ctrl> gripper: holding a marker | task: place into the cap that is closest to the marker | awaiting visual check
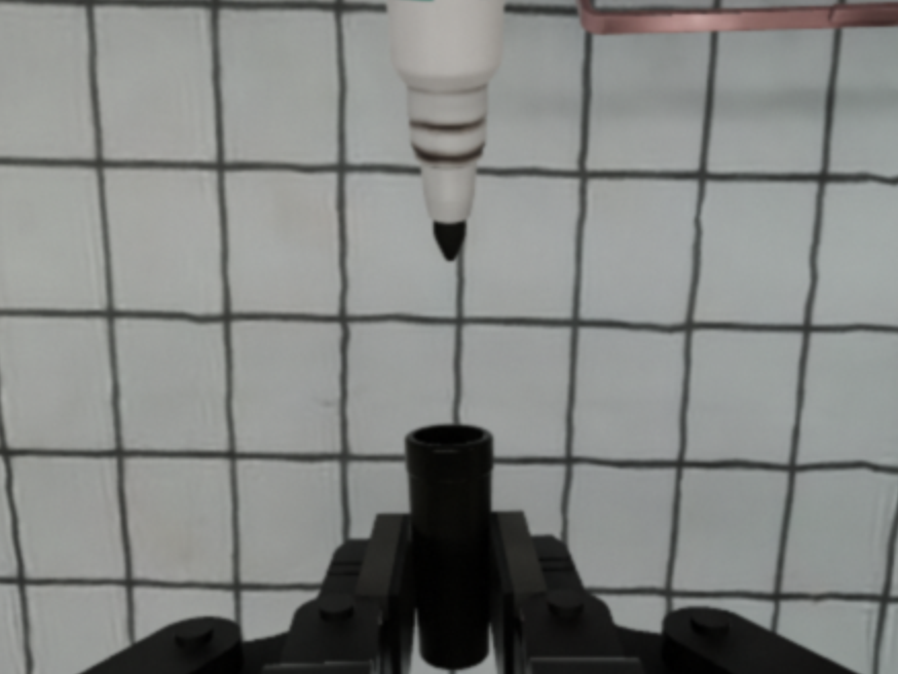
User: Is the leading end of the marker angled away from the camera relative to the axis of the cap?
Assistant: yes
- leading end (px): (450, 259)
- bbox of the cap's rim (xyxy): [413, 425, 484, 444]
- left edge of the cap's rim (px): (413, 435)
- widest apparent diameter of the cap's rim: 71 px
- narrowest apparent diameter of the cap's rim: 19 px
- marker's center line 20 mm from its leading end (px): (448, 140)
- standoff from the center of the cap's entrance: 31.6 mm
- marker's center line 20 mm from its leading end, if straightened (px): (447, 134)
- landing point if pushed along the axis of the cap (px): (454, 441)
